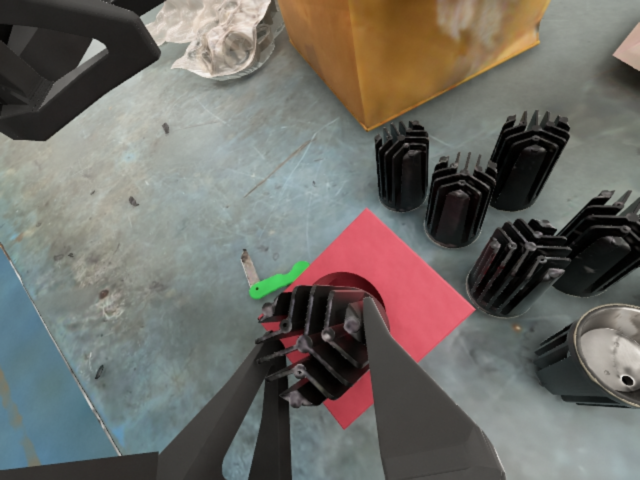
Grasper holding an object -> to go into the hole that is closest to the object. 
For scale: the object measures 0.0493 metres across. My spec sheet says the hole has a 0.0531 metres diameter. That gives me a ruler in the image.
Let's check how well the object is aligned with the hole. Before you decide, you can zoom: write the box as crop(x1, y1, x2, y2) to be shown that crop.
crop(230, 230, 430, 430)
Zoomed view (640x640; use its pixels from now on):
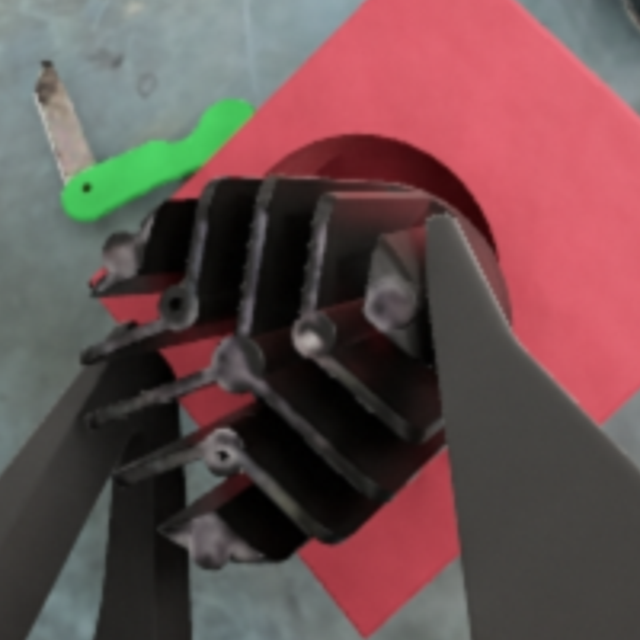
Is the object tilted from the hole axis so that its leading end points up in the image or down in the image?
Down
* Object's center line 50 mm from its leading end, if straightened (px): (303, 364)
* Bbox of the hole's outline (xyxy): [226, 133, 500, 420]
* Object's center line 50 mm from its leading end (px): (299, 342)
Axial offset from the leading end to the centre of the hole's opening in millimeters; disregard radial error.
Can't tell exactly when looking along the axis: roughly 0 to 6 mm. A look from the side would help.
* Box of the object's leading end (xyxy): [252, 182, 512, 456]
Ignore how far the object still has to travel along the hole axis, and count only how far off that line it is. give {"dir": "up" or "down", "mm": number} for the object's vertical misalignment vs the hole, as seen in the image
{"dir": "down", "mm": 7}
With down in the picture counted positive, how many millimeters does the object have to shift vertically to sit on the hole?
-7 mm
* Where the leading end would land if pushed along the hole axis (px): (379, 314)
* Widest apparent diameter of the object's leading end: 277 px
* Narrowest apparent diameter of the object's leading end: 258 px
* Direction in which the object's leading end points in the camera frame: [0.30, 0.20, 0.93]
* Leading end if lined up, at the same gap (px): (356, 275)
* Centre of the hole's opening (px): (358, 274)
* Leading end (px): (377, 315)
